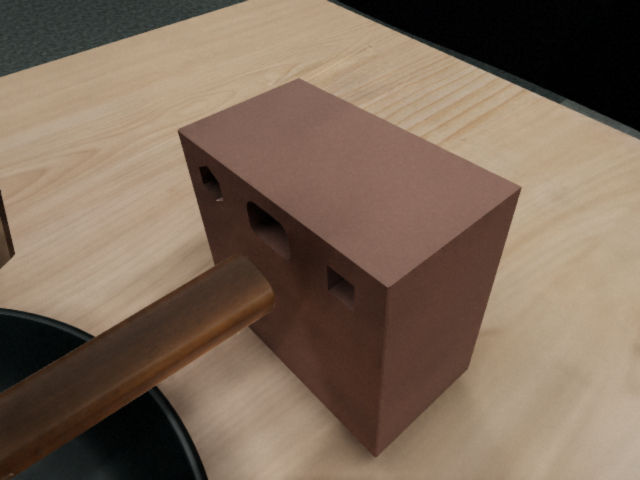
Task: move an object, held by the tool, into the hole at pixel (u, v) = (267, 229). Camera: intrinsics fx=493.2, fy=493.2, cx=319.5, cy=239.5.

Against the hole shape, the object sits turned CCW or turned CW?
CW

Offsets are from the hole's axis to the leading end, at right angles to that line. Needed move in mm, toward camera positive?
-7.2 mm

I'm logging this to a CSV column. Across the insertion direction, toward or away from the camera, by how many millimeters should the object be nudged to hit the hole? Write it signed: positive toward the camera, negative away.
-7.2

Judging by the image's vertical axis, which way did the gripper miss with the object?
Down

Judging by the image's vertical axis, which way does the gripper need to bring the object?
Up

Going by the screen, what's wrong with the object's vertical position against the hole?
It's low
